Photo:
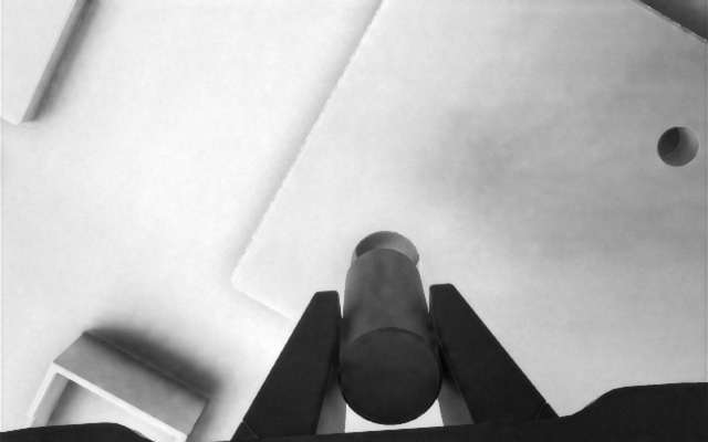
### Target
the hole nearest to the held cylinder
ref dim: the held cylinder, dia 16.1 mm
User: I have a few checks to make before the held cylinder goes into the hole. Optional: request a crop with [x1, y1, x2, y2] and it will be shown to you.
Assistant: [230, 170, 470, 410]
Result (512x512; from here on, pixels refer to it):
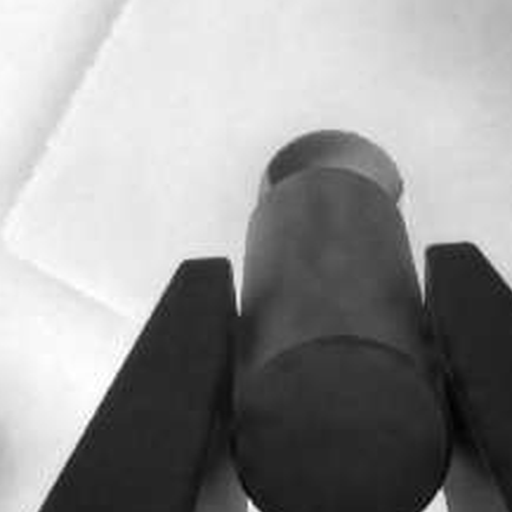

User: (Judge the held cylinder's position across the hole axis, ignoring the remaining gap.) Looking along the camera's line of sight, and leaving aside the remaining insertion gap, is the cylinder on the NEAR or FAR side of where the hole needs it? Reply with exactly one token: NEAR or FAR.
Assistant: NEAR

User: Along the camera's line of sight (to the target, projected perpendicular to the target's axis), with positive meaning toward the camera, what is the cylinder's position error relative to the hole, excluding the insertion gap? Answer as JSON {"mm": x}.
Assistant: {"mm": 3.2}

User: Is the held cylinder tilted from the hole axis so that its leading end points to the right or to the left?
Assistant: Left

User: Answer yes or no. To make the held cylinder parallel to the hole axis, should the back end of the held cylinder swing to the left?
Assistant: Yes

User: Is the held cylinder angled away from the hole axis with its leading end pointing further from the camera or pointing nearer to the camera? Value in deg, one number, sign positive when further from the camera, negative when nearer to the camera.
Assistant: 1

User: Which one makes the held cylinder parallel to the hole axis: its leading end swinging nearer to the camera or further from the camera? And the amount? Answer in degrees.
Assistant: Nearer, 1°
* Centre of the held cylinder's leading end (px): [326, 244]
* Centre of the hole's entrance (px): [332, 202]
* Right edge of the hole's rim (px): [406, 212]
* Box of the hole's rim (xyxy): [259, 131, 406, 271]
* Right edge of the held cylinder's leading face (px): [406, 254]
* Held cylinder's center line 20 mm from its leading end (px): [331, 310]
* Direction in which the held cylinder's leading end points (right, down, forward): [0.01, -0.22, 0.98]
